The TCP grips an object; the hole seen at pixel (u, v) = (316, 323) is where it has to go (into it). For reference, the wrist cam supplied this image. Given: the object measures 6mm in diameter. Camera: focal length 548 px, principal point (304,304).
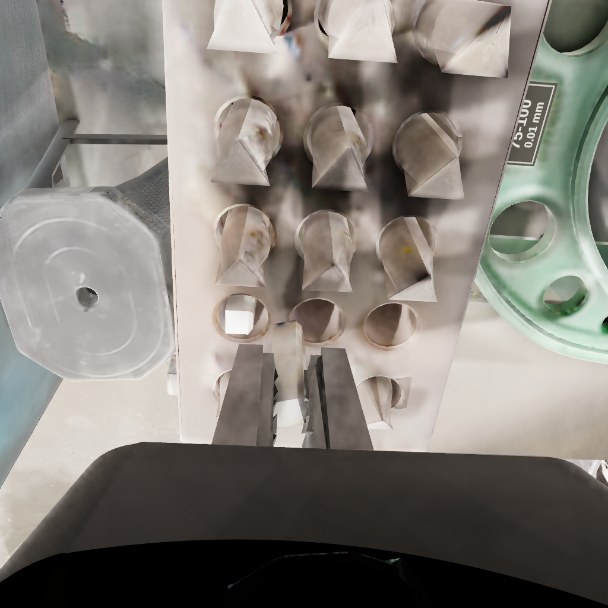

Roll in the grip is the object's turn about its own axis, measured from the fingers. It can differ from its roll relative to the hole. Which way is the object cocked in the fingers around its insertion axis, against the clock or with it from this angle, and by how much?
Against the clock, 16°

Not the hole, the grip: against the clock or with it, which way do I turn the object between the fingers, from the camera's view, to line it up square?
with

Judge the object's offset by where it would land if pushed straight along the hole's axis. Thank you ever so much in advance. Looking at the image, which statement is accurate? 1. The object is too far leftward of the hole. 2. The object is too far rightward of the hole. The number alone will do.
1

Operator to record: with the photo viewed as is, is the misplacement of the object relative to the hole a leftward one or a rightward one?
Leftward

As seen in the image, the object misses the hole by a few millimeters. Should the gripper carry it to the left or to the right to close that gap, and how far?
To the right, 6.1 mm
